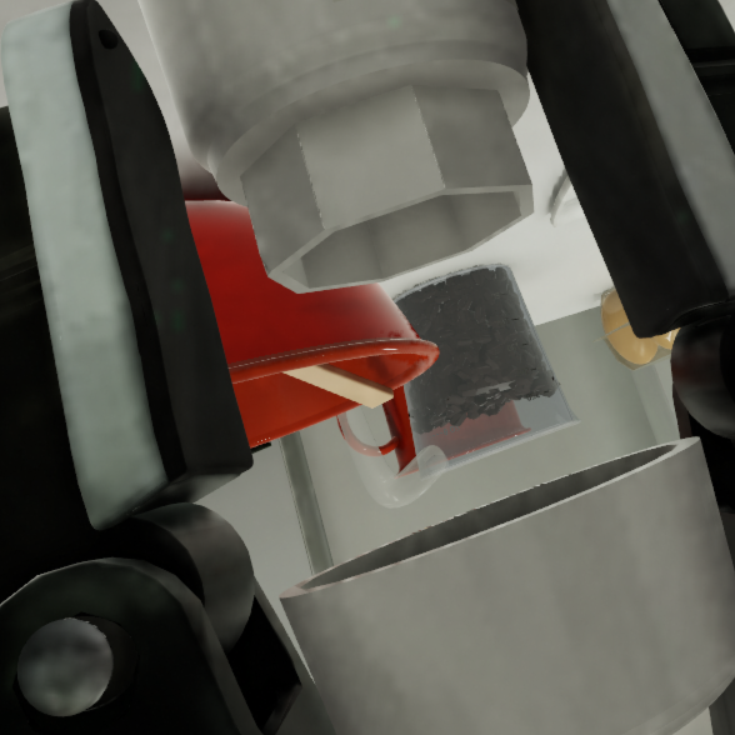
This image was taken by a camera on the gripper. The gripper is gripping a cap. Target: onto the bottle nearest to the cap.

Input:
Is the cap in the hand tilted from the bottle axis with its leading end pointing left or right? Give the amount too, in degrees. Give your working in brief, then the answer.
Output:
Leading end at (494, 512)
10 mm back along its center line: (539, 651)
If it were straight, that would be at (538, 652)
The difference has a component of 1.2 px right
At about 13.96 px/mm, that's 1.2 / 13.96 = 0.1 mm
Its tail end leans asin(0.1 / 10) = 1° that way, so its leading end points left
So: left, 1 deg
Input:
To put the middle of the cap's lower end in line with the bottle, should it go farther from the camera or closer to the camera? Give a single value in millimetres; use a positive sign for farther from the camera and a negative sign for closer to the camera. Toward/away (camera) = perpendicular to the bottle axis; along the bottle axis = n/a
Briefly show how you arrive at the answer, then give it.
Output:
Leading end at (494, 512), bottle at (409, 241)
Gap along the axis ≈ 25.7 mm
Pushed straight on, it lands at (398, 203)
Its miss has a component of 39.9 px closer to the camera
Scale that way ≈ 2.94 px/mm
Offset = 39.9 / 2.94 = 13.6 mm
So: 13.6
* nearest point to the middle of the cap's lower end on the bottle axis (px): (491, 504)
